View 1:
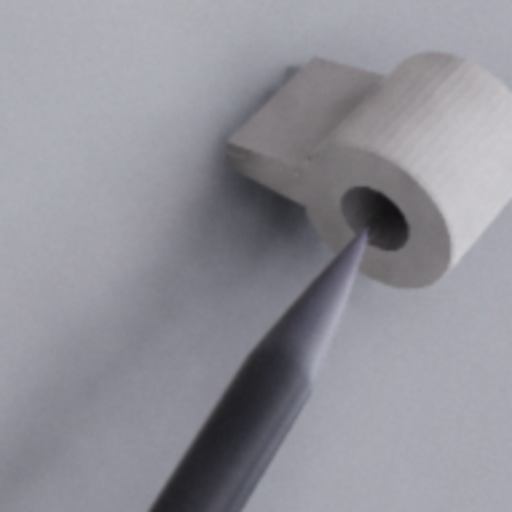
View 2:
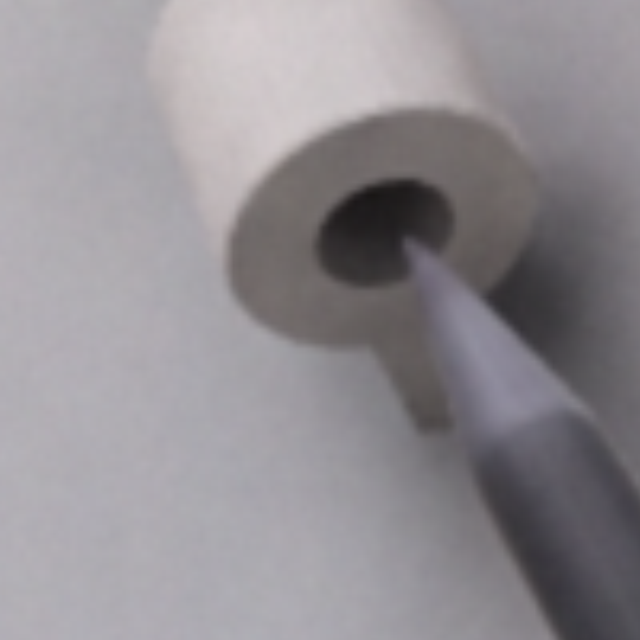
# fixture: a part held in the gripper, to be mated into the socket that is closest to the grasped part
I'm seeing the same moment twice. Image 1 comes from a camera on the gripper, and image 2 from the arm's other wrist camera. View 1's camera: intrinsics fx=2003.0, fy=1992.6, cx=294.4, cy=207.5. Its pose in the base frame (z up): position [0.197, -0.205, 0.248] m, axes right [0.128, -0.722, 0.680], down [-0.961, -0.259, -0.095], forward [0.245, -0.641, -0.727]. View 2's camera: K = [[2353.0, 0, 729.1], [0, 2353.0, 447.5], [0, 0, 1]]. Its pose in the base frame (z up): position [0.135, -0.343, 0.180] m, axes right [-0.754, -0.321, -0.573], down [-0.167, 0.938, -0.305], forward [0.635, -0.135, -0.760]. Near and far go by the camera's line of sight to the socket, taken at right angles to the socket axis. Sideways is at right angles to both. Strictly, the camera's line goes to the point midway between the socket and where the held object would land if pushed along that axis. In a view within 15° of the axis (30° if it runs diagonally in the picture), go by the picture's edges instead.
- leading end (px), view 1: [366, 229]
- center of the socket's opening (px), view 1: [374, 218]
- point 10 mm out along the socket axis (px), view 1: [330, 267]
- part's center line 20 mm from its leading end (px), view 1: [298, 343]
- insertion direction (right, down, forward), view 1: [0.55, -0.59, 0.59]
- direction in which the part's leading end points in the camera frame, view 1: [0.42, -0.66, 0.62]
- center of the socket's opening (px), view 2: [385, 234]
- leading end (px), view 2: [410, 241]
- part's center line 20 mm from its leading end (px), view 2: [511, 415]
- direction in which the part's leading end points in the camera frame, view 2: [-0.41, -0.61, 0.68]
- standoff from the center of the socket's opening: 0.9 mm
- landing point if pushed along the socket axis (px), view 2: [406, 233]
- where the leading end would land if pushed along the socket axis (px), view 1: [370, 225]
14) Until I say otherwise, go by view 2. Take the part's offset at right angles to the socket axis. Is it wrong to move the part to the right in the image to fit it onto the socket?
Yes
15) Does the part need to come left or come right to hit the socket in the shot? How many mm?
Left, 1.3 mm
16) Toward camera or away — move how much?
0.7 mm toward the camera.
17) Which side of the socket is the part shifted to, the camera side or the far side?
The far side, 0.7 mm.
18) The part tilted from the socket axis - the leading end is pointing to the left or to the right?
left
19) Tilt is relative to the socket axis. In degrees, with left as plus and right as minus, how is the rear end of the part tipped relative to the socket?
-3°
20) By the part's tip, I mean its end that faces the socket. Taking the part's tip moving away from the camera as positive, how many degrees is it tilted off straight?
8°
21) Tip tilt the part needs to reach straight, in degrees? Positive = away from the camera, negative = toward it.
-8°
